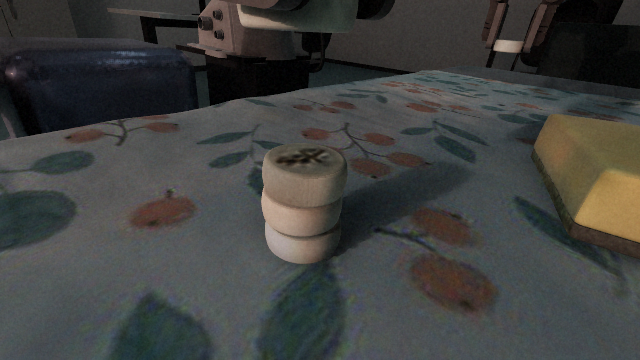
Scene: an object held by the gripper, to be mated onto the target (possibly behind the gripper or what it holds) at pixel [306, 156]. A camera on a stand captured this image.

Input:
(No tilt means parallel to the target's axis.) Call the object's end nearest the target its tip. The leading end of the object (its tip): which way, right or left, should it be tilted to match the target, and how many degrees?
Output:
Left, 2.0°
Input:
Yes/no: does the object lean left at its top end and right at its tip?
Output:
yes
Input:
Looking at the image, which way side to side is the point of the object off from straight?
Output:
Right
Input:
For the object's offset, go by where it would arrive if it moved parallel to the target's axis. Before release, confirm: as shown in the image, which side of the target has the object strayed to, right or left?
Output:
Left
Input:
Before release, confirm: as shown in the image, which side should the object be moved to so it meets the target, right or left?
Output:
Right
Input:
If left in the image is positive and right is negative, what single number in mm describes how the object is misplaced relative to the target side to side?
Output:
+4 mm
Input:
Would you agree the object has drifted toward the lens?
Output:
Yes
